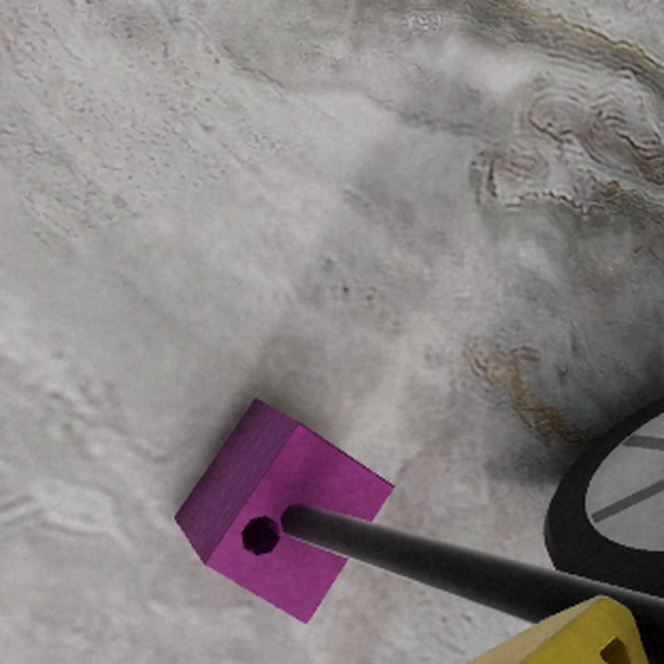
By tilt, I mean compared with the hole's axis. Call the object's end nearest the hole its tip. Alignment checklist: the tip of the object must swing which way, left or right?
right
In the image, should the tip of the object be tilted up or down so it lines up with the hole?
up
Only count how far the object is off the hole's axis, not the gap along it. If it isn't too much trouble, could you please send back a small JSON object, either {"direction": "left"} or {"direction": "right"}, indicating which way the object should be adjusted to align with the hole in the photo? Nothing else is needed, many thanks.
{"direction": "left"}
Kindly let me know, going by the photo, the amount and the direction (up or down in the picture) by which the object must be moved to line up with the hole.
Down, 4 mm
